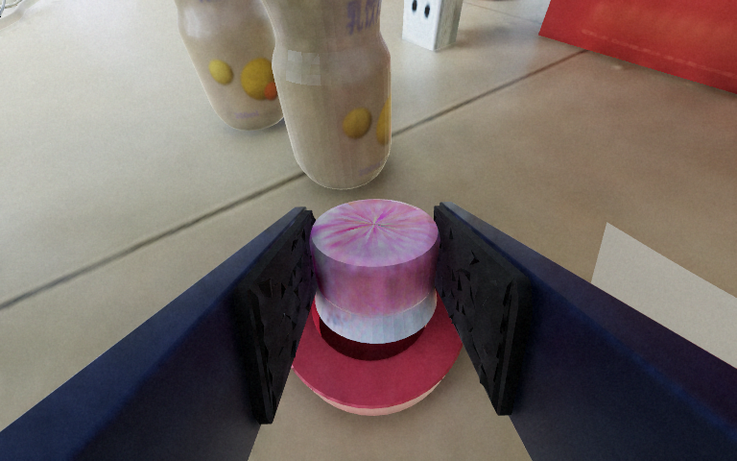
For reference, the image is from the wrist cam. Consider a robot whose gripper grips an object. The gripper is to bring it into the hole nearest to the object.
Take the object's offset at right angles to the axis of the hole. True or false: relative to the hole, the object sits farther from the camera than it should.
False
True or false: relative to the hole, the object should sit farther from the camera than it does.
True
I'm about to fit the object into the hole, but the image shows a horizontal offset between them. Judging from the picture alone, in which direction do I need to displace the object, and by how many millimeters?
Left, 1.8 mm.
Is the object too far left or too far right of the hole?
right
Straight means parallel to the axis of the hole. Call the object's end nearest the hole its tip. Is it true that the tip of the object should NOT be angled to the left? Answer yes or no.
yes
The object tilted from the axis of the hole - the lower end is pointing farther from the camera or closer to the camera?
closer
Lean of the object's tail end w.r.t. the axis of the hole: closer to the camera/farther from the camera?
farther
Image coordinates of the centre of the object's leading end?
(375, 291)
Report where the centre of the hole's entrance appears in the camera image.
(370, 297)
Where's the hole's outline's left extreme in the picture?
(311, 300)
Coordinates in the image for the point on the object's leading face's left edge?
(315, 293)
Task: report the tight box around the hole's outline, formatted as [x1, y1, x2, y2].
[311, 248, 430, 360]
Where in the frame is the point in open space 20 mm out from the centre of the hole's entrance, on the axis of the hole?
(368, 267)
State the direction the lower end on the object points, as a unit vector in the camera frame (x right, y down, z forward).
[0.02, 0.84, 0.54]
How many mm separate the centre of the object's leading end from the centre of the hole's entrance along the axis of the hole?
8.6 mm
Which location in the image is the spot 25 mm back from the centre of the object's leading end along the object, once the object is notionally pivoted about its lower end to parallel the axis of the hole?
(373, 246)
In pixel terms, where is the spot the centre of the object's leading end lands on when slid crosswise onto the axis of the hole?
(369, 285)
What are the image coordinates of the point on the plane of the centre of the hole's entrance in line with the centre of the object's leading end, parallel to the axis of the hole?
(376, 302)
